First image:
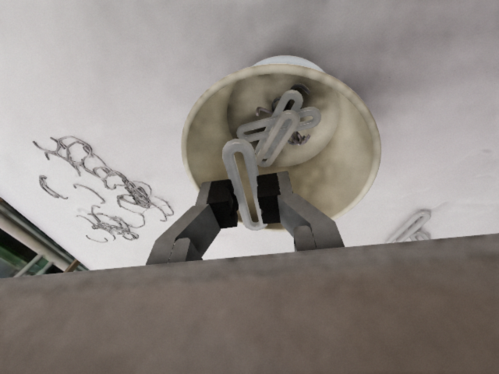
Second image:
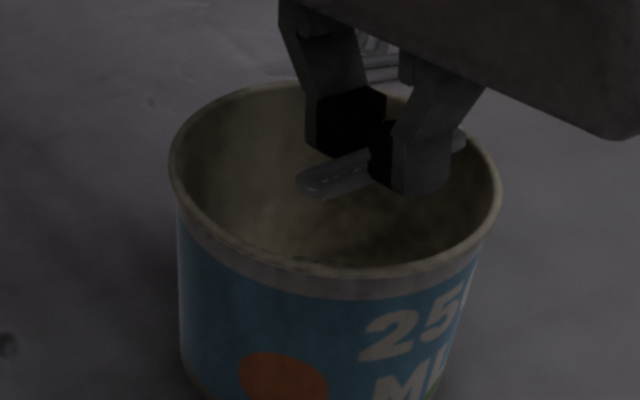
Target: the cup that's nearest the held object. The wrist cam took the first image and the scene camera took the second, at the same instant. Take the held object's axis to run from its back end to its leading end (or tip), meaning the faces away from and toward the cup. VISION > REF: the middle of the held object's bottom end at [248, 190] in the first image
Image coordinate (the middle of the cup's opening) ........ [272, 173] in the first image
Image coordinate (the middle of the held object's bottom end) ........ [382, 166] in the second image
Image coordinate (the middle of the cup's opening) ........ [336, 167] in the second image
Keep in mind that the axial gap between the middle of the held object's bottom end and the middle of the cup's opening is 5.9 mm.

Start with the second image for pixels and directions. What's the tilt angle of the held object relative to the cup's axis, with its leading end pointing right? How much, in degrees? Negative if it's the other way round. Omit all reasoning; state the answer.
6

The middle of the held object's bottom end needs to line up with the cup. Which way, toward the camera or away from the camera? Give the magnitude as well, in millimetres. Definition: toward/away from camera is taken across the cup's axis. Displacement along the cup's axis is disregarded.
Away, 4.8 mm

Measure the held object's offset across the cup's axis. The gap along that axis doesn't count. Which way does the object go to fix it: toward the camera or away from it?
Away from the camera, 4.8 mm.

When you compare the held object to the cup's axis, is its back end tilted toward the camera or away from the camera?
Away

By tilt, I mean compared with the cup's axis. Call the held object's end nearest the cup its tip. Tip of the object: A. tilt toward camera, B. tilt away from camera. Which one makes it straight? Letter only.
B
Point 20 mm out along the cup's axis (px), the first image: [268, 201]
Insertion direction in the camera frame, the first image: [0.17, -0.65, 0.74]
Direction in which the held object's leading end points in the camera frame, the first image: [0.01, -0.66, 0.75]
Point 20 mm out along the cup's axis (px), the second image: [344, 108]
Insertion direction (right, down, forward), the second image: [-0.11, 0.81, 0.58]
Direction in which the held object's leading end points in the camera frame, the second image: [-0.02, 0.89, 0.46]
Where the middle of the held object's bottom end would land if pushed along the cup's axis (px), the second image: [380, 183]
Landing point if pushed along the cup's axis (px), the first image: [250, 183]

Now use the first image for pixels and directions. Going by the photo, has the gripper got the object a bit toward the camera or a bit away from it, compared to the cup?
A bit away from the camera, 9.0 mm.
